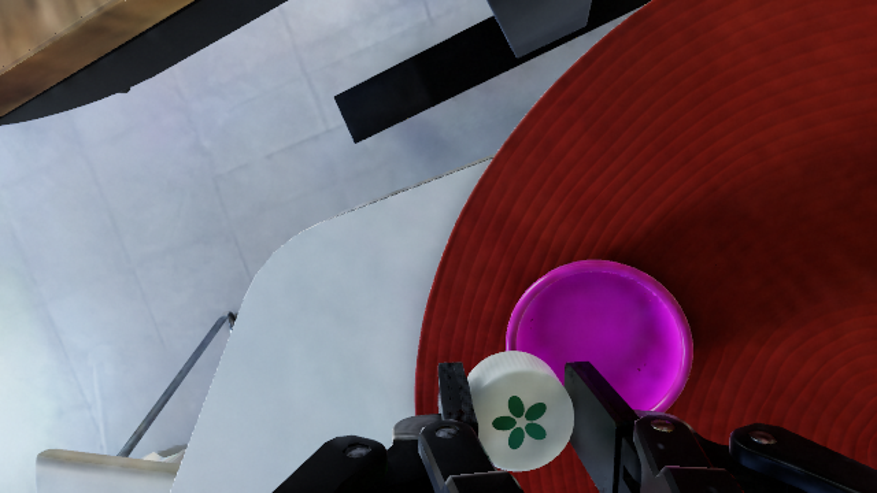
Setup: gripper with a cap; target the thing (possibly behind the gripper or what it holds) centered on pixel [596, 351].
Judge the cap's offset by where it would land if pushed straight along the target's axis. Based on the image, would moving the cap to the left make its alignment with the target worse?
Yes
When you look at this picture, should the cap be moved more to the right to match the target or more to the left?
right
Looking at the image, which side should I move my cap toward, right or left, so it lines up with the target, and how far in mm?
Right, 25.7 mm
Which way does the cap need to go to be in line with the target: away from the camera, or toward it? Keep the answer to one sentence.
It needs to go toward the camera.
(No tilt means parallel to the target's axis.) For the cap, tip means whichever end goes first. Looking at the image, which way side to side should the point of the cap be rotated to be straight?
Right
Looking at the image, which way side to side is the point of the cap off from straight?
Left
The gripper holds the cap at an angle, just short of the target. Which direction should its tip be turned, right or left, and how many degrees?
Right, 15.6 degrees
